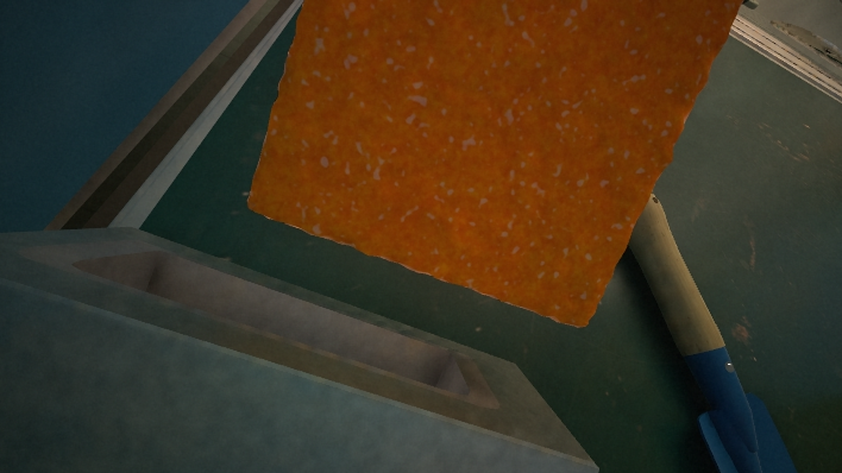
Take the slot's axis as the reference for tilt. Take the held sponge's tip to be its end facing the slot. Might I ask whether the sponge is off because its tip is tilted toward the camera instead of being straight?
No
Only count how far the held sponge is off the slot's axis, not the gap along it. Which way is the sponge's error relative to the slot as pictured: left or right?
Right
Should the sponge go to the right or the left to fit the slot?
It should go to the left.
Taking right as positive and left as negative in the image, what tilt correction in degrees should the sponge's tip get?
-2.1°
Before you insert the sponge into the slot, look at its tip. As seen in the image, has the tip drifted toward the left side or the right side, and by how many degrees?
The right side, 2.1 degrees
